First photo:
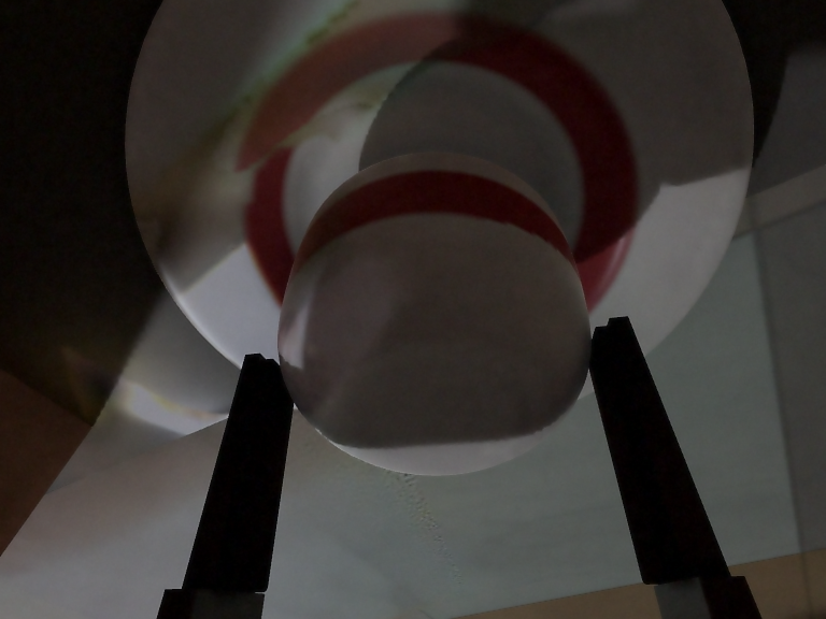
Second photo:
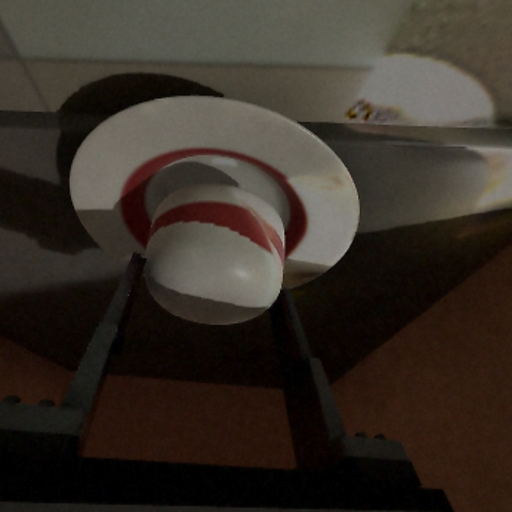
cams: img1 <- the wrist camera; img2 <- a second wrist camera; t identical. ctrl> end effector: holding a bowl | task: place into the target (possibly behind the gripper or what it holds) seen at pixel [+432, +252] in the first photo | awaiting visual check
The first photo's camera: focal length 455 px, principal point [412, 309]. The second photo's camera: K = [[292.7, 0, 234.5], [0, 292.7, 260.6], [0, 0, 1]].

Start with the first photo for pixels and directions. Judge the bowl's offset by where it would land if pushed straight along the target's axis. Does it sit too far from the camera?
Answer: Yes.
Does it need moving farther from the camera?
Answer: No.
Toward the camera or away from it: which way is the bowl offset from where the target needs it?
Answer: Away
